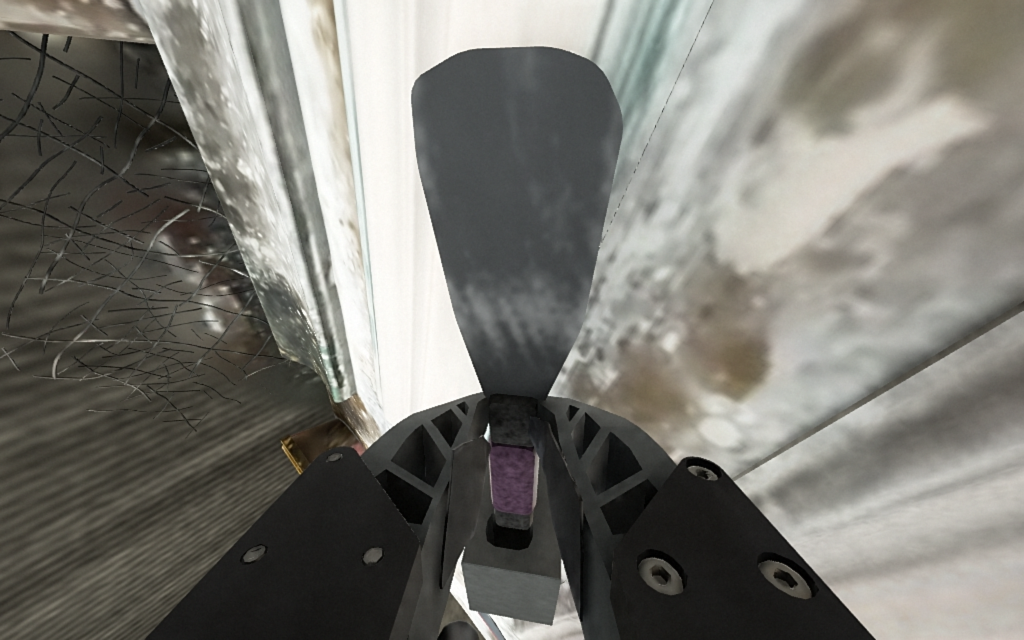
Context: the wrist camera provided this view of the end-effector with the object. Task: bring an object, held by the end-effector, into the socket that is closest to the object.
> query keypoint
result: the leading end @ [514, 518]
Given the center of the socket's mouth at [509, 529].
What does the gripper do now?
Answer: Move the object 2 mm left and 4 mm to the near side. Then slide it straight in.
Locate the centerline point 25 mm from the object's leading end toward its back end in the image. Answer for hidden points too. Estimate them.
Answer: [514, 488]
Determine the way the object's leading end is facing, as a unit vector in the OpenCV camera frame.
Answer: [0.00, 0.85, 0.53]
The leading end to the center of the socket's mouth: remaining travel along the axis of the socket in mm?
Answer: 1 mm
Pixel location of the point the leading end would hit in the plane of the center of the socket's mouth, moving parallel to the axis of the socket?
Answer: [514, 519]
